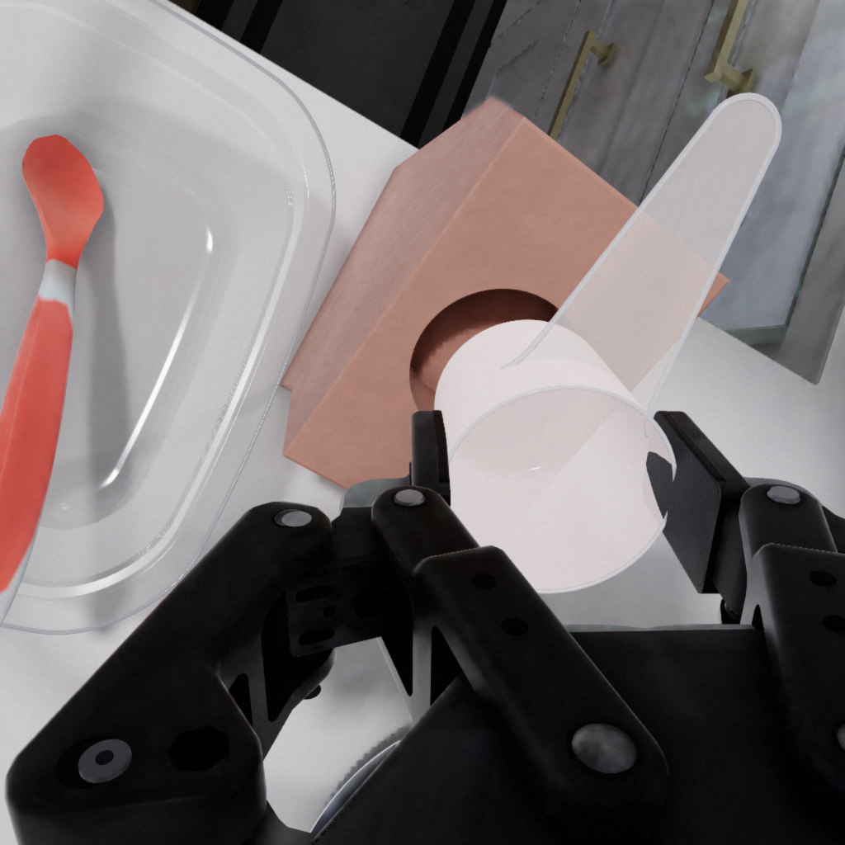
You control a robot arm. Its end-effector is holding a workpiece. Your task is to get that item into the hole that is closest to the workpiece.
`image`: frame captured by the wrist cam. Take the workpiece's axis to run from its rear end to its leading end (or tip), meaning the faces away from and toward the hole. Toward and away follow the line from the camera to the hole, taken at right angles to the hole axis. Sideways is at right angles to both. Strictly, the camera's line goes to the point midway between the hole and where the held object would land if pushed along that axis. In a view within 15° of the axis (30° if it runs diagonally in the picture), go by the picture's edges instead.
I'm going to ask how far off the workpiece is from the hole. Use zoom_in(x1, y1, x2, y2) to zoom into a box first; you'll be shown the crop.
zoom_in(300, 180, 680, 560)
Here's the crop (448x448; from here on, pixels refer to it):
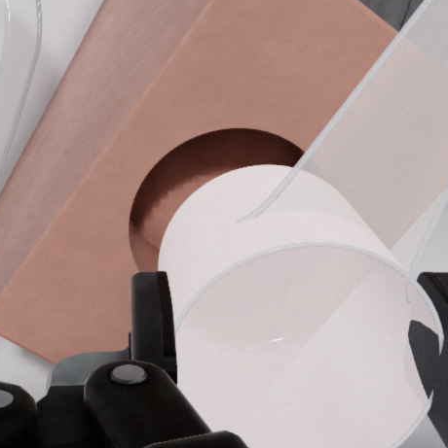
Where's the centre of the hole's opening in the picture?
[231, 227]
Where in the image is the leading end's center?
[259, 258]
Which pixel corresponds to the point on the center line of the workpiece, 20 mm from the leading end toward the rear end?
[275, 299]
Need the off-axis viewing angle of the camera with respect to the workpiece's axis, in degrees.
26
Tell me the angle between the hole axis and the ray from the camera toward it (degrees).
26
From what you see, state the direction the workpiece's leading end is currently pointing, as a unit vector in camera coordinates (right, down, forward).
[-0.04, -0.43, 0.90]
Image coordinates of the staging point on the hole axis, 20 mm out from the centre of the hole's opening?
[247, 266]
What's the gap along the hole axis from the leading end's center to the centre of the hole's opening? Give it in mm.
13.4 mm
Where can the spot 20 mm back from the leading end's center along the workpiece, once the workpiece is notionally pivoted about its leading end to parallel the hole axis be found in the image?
[278, 303]
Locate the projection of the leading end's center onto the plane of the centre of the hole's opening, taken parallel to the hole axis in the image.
[248, 232]
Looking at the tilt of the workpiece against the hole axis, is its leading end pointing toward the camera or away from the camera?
Away
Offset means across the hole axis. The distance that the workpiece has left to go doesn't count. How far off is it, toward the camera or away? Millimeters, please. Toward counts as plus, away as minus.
-3.0 mm
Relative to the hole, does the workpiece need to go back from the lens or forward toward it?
Forward toward the lens, 3.0 mm.
